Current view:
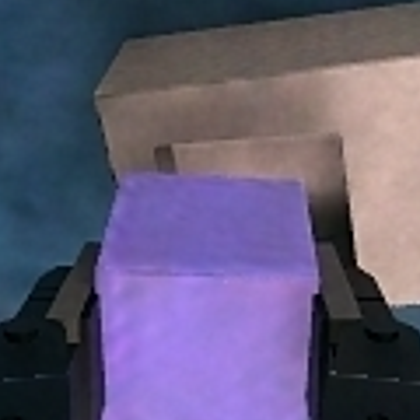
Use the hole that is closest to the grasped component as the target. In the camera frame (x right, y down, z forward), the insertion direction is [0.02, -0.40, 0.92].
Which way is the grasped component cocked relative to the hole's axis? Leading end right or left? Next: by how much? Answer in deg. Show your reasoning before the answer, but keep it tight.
Leading end at [211, 246]
30 mm back along its center line: [208, 341]
If it were straight, that would be at [197, 340]
The difference has a component of 10.6 px right
At about 5.66 px/mm, that's 10.6 / 5.66 = 1.9 mm
Its rear end leans asin(1.9 / 30) = 4° that way, so its leading end points left
Answer: Left, 4°
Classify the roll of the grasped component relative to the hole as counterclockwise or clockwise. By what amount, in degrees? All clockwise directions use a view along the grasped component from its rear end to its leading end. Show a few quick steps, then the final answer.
Across its leading end, its midline runs from [121, 245] to [300, 247]
Matched to the hole, that would run from [123, 259] to [300, 233]
So it's rolled about 10° clockwise
Answer: Clockwise, 10°
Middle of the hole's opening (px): [258, 216]
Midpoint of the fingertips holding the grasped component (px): [209, 301]
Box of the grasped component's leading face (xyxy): [118, 170, 305, 316]
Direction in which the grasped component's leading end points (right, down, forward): [-0.04, -0.40, 0.91]
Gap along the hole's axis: 17.3 mm
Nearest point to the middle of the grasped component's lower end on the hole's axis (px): [255, 258]
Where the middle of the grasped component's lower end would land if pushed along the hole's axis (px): [217, 205]
